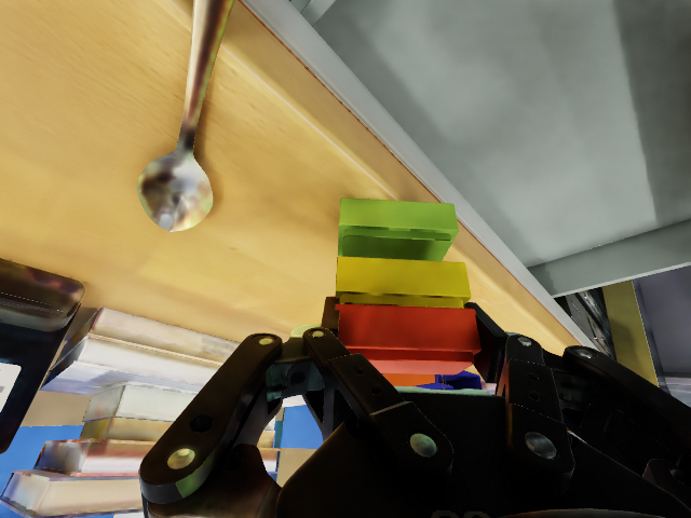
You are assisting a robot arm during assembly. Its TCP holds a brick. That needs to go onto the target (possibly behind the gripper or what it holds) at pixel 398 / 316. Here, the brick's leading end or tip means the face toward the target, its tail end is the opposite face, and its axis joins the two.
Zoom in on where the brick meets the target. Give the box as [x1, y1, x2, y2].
[290, 220, 530, 460]
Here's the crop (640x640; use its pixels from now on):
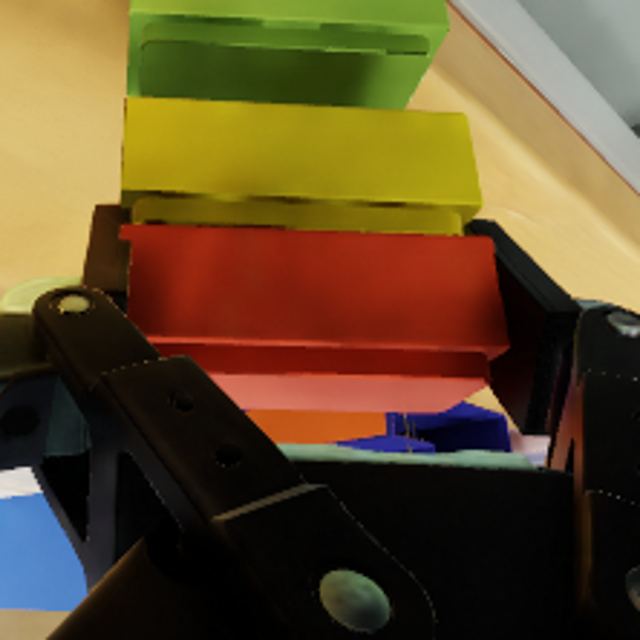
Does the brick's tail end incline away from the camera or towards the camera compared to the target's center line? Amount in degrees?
away, 1 deg
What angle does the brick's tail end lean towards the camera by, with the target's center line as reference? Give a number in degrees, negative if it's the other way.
-1
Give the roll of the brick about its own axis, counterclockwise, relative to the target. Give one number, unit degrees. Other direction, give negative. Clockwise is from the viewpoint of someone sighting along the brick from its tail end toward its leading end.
0
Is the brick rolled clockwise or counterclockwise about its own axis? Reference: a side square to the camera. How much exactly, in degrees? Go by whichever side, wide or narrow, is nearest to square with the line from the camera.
clockwise, 12 deg
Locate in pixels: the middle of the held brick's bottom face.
(290, 261)
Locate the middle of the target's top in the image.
(288, 257)
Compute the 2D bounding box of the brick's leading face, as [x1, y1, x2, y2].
[116, 222, 493, 294]
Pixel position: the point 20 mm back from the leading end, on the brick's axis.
(298, 371)
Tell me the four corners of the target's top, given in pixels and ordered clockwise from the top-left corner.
(132, 220), (471, 236), (422, 288), (128, 275)
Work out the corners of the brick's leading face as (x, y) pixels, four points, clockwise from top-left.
(120, 222), (493, 235), (431, 294), (116, 284)
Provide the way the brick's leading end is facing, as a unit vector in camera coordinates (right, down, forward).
[0.02, -0.86, 0.51]
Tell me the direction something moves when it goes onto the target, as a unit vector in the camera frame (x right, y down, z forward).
[0.03, -0.85, 0.52]
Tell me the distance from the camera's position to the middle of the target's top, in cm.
16.5 cm
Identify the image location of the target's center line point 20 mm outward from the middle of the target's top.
(294, 365)
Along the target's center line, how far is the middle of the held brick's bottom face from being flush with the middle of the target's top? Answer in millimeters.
1 mm
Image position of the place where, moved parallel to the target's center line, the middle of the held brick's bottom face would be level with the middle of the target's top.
(290, 257)
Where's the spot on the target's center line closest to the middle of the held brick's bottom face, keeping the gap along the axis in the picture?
(288, 261)
